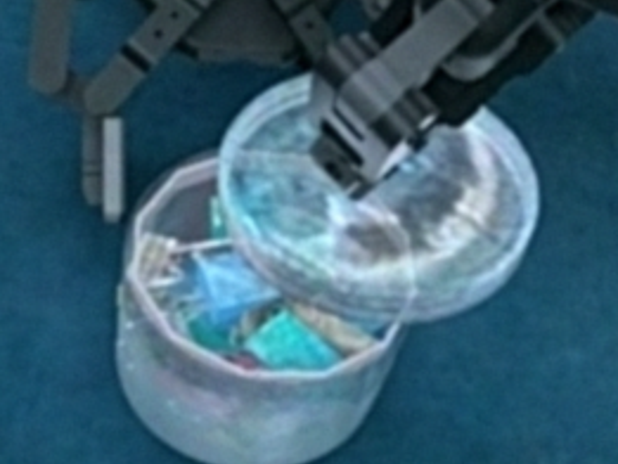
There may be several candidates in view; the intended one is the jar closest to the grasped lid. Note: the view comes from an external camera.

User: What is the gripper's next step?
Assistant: Swing the grasped lid's top 6 degrees right, pivoting on its bottom. Shift the grasped lid 0.0251 m left and 0.0143 m towards the camera. Then push it straight on.
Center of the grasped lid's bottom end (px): (378, 198)
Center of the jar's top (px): (280, 256)
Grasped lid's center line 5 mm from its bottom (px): (380, 188)
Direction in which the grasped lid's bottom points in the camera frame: [-0.22, 0.65, 0.73]
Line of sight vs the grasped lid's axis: 43 degrees
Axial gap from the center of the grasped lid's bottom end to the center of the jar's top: 0.0259 m
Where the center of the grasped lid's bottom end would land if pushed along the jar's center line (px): (362, 245)
